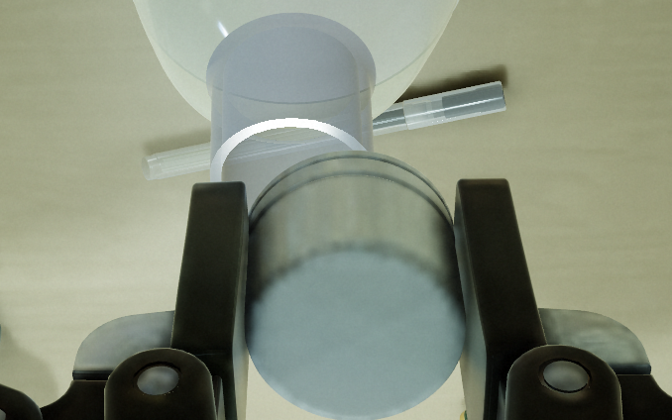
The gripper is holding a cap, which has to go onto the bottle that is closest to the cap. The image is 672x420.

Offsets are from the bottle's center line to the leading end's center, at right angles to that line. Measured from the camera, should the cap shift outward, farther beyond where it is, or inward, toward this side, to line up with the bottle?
Inward

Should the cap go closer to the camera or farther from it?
Closer
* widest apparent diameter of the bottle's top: 167 px
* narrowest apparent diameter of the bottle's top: 116 px

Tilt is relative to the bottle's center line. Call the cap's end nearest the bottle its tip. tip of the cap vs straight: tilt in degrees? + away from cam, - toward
+18°

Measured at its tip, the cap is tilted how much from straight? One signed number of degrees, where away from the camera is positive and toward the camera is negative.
+18°
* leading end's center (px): [347, 242]
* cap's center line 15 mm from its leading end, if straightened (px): [350, 322]
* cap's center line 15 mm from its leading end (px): [349, 297]
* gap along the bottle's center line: 7 mm

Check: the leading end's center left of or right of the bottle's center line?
right

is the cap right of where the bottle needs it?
yes
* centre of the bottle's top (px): [293, 180]
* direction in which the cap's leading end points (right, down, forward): [0.04, -0.49, 0.87]

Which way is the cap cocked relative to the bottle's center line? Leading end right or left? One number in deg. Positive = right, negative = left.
0
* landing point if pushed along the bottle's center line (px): [346, 208]
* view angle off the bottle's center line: 45 deg
